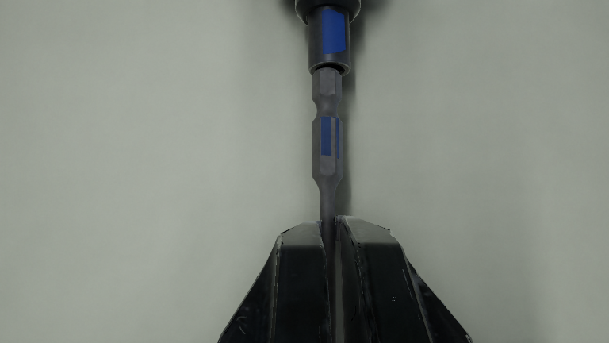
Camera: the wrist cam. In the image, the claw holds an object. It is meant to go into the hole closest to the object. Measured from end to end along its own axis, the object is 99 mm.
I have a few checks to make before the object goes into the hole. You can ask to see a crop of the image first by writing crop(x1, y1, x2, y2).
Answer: crop(220, 20, 400, 200)
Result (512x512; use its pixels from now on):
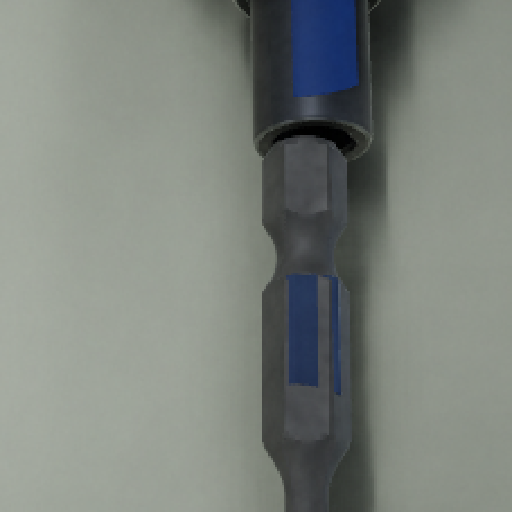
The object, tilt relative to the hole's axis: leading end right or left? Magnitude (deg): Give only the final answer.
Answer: Right, 1°
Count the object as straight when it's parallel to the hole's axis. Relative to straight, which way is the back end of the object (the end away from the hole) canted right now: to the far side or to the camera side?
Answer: Camera side
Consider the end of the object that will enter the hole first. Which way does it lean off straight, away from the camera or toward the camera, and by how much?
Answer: Away from the camera, 2°
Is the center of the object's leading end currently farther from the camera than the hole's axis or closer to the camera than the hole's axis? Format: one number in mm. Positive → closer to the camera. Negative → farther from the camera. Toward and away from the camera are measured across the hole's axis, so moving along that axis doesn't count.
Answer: 3.0
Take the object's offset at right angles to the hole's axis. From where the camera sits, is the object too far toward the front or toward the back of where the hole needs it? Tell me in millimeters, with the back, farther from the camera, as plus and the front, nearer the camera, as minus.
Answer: -3.0 mm
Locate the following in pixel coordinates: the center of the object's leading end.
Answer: [304, 149]
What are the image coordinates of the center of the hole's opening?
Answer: [313, 145]
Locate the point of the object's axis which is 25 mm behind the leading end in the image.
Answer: [306, 439]
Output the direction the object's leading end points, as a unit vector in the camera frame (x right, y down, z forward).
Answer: [0.00, -0.97, 0.25]
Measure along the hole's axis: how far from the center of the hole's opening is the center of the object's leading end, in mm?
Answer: 1.7 mm
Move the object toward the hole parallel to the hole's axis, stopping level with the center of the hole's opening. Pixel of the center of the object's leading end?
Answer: [303, 130]
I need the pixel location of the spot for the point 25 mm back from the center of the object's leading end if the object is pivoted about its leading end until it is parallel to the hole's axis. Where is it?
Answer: [312, 441]
